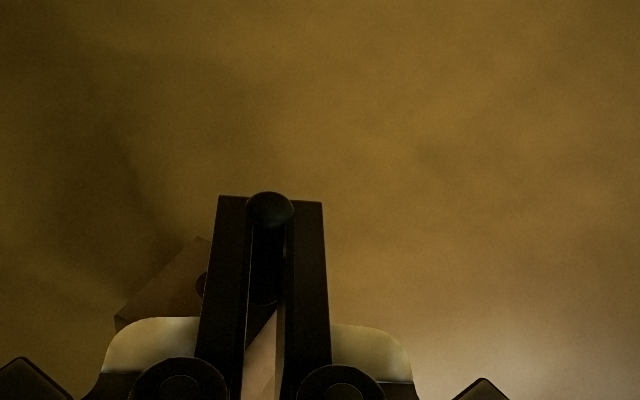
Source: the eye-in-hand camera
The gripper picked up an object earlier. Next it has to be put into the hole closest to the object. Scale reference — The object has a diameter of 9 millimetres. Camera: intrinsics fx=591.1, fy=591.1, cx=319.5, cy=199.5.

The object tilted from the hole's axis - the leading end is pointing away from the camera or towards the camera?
Away

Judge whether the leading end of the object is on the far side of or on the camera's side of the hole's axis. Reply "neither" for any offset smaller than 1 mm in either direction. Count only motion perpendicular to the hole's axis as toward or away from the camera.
Camera's side
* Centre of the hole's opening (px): (219, 285)
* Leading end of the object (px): (261, 292)
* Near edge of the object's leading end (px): (261, 309)
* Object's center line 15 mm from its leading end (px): (266, 241)
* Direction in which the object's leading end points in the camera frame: [-0.13, 0.75, 0.65]
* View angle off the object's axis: 40°
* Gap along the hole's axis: 1 mm
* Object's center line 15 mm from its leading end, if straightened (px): (266, 238)
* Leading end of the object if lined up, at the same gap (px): (219, 281)
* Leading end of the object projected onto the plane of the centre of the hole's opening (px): (261, 296)
